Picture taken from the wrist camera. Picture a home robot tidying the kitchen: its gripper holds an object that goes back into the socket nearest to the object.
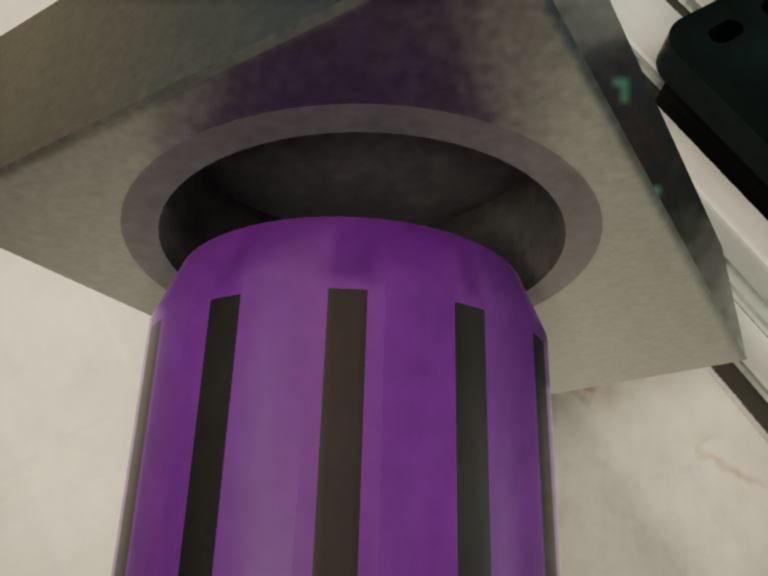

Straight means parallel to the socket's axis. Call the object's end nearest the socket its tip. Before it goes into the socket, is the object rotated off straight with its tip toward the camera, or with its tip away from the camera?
It's rotated with its tip toward the camera.
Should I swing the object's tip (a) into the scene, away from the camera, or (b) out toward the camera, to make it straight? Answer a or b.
a
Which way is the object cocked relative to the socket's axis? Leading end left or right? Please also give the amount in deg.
Right, 2°
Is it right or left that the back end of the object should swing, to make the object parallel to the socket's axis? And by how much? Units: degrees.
Right, 2°
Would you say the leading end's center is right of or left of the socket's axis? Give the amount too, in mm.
Left, 1.5 mm
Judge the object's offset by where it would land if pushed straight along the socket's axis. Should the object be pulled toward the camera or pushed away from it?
pulled
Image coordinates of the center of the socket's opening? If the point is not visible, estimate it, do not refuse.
(363, 254)
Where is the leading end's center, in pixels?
(351, 293)
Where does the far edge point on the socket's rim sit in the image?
(361, 330)
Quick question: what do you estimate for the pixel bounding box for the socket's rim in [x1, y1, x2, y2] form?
[158, 132, 563, 330]
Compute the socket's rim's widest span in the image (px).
406 px
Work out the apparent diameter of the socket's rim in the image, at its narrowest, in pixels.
197 px
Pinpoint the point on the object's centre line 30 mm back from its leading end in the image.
(342, 519)
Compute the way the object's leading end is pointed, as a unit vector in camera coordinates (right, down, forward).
[0.02, -0.92, 0.38]
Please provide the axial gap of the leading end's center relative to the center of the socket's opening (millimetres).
3.9 mm
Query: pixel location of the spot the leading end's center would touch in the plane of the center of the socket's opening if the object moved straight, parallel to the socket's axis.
(352, 268)
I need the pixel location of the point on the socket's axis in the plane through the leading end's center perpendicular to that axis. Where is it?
(363, 280)
